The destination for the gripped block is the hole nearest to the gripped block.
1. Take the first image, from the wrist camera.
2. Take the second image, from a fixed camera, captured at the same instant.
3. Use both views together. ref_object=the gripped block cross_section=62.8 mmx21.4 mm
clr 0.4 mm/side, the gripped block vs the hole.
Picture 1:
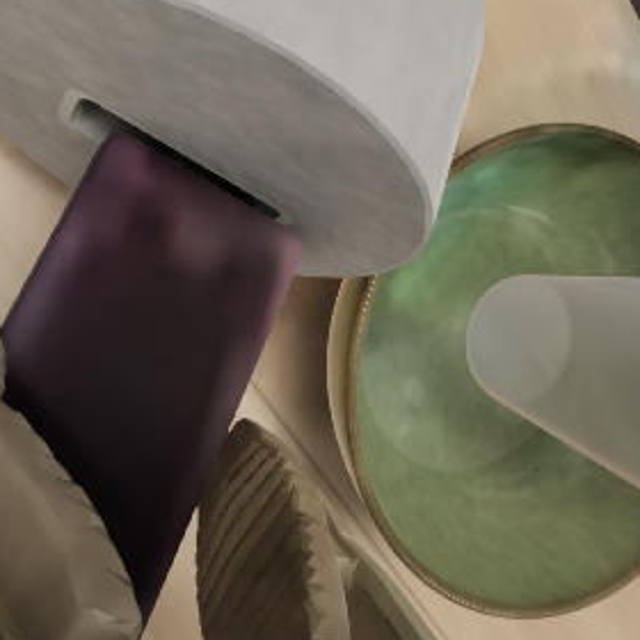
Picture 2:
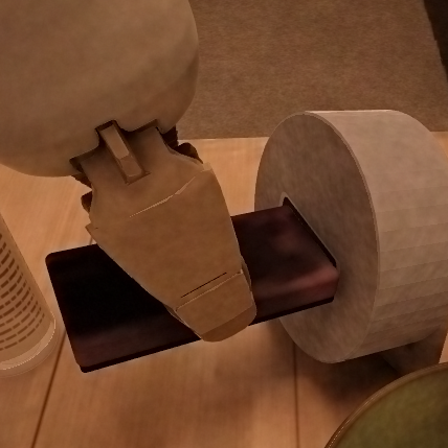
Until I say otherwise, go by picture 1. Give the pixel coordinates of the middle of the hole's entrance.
(174, 168)
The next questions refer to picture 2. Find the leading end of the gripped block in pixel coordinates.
(312, 251)
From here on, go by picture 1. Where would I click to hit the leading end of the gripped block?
(206, 189)
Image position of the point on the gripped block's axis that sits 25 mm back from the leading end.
(167, 269)
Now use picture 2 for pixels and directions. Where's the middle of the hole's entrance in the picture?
(305, 242)
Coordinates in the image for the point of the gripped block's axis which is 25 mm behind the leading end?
(270, 261)
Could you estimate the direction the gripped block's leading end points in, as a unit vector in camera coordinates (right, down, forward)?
[0.88, -0.26, 0.40]
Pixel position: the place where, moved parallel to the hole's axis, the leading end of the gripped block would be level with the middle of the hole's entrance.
(315, 250)
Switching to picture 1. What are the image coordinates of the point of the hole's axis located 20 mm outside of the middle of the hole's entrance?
(144, 230)
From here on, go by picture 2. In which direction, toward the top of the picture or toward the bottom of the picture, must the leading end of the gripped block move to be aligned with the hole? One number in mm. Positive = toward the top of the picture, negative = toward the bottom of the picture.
5
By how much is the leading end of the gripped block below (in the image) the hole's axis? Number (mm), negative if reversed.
5
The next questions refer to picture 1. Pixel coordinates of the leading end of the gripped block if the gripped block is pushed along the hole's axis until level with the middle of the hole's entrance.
(208, 184)
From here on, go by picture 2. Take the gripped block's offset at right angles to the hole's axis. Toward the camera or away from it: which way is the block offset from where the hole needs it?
Toward
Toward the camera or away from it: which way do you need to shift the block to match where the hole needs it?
Away
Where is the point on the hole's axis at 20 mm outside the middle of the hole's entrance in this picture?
(273, 247)
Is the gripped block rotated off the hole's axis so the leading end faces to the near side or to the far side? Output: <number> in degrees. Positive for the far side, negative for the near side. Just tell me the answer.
-4.1
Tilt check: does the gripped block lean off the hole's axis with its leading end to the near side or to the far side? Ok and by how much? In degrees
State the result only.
near side, 4.1°
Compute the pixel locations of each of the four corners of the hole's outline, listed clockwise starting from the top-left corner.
(284, 194), (337, 263), (328, 295), (278, 225)
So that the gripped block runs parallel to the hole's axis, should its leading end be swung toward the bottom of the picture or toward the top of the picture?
down
